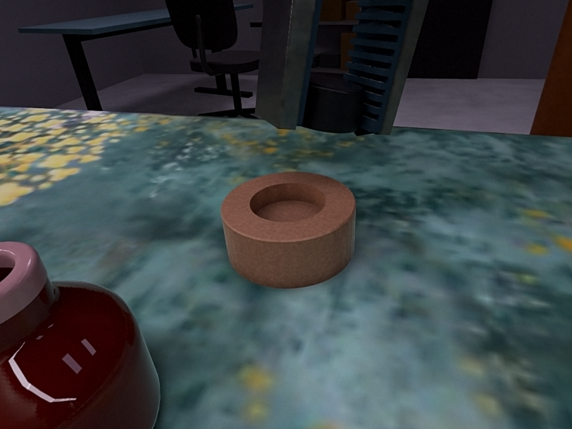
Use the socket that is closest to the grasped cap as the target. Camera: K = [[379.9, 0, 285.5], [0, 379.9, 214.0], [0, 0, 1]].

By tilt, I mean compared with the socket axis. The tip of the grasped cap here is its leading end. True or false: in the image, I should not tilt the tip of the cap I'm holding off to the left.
True
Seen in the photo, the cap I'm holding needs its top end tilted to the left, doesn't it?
Yes
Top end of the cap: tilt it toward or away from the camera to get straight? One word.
toward
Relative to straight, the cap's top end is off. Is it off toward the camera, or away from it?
away
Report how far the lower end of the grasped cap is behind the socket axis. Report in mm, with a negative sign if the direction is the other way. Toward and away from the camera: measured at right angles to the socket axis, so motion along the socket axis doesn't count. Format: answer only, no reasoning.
6.7
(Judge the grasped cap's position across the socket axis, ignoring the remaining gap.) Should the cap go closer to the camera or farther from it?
Closer
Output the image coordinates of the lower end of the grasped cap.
(320, 122)
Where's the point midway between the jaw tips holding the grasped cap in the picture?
(322, 121)
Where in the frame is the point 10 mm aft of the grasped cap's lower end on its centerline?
(326, 93)
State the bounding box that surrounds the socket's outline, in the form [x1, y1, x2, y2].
[249, 183, 326, 221]
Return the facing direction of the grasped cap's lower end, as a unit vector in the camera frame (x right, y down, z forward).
[-0.16, 0.87, 0.46]
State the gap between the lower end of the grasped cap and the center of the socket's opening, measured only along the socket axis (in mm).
27.7 mm
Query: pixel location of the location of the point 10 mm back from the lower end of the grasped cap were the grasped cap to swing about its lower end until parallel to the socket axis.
(320, 93)
